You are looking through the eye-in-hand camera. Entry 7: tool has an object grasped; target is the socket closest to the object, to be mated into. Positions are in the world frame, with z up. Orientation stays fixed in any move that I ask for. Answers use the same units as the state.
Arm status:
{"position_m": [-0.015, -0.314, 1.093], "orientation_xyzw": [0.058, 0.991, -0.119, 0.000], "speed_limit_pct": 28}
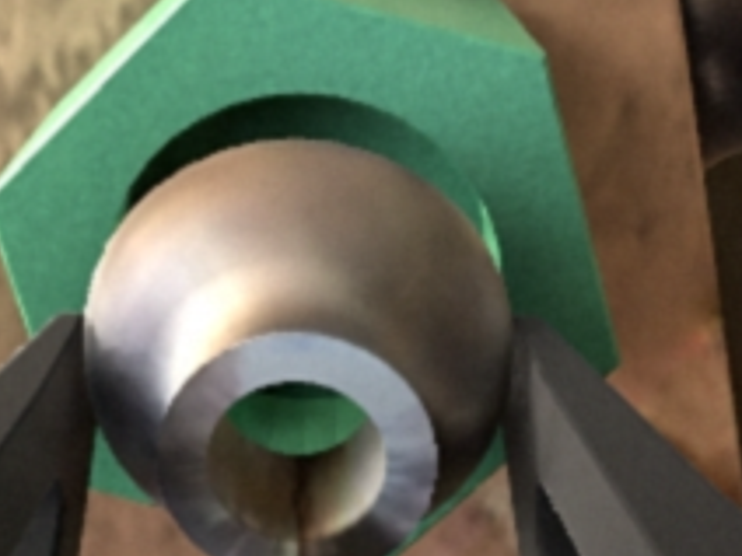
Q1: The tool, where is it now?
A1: [-0.015, -0.314, 1.093]
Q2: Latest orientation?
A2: [0.058, 0.991, -0.119, 0.000]
